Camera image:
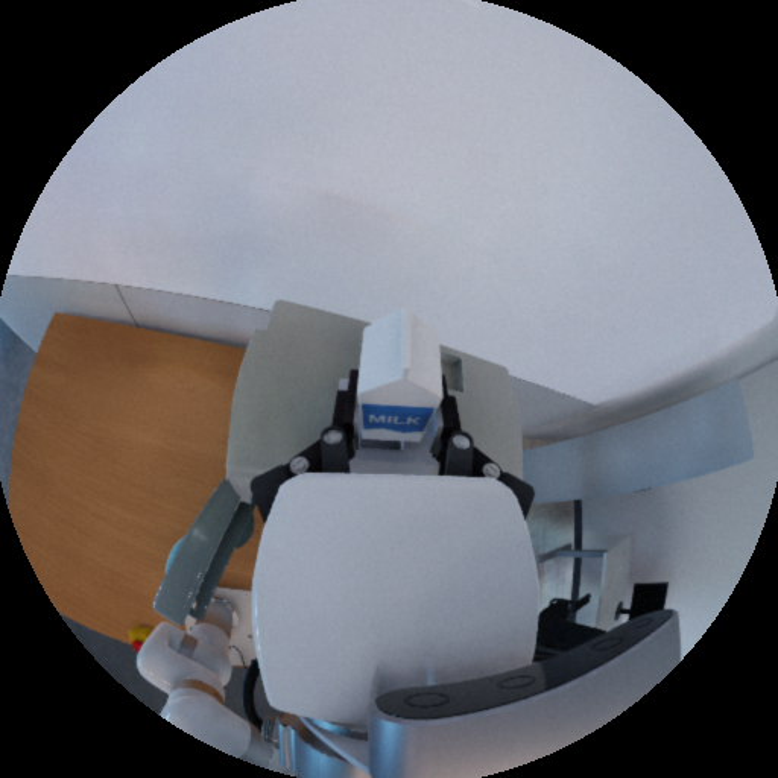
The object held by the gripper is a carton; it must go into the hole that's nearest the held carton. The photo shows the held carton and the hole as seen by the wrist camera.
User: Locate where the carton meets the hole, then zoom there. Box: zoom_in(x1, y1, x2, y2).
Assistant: zoom_in(260, 230, 510, 480)
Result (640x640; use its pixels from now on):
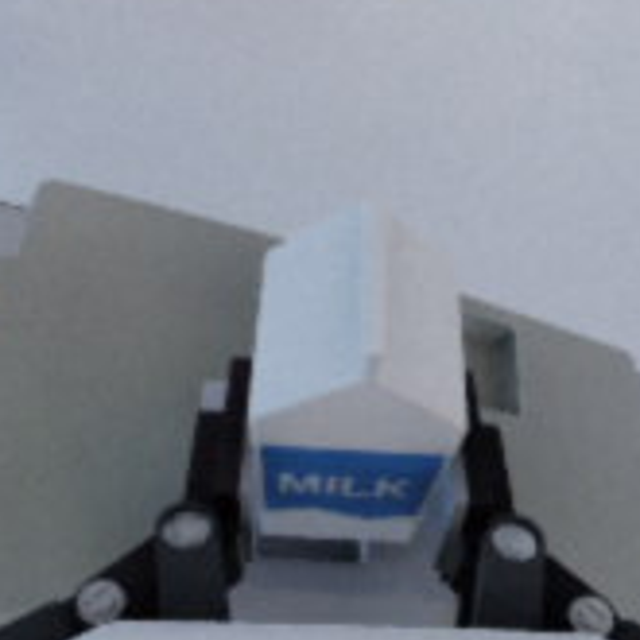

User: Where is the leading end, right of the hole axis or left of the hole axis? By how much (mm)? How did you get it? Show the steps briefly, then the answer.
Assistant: Leading end at (337, 471), hole at (297, 492)
Gap along the axis ≈ 13.2 mm
Pushed straight in, it lands at (334, 490)
Its miss has a component of 37.5 px right
Scale that way ≈ 3.23 px/mm
Offset = 37.5 / 3.23 = 11.6 mm
Final answer: Right, 11.6 mm

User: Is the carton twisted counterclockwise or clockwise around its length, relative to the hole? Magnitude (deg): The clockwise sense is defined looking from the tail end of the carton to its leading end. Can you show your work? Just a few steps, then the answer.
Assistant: Across its leading end, its midline runs from (266, 467) to (408, 474)
Matched to the hole, that would run from (266, 466) to (408, 475)
So it's rolled about 1° counterclockwise
Final answer: Counterclockwise, 1 degree

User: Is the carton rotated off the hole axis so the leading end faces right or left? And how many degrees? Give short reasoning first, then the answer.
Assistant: Leading end at (337, 471)
50 mm back along its center line: (351, 387)
If it were straight, that would be at (351, 373)
The difference has a component of 1.5 px right
At about 4.33 px/mm, that's 1.5 / 4.33 = 0.3 mm
Its tail end leans asin(0.3 / 50) = 0° that way
Final answer: 0 degrees

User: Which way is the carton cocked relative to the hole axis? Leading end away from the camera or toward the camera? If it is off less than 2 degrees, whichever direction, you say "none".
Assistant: Away

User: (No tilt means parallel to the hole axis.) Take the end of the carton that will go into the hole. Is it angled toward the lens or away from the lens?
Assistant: Away from the lens

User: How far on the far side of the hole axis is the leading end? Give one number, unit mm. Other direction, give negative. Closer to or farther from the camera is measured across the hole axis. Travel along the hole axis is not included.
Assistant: 1.7

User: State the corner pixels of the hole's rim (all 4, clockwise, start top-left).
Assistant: (234, 425), (369, 435), (366, 564), (217, 553)

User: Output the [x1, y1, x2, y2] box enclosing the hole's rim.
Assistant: [217, 425, 369, 564]
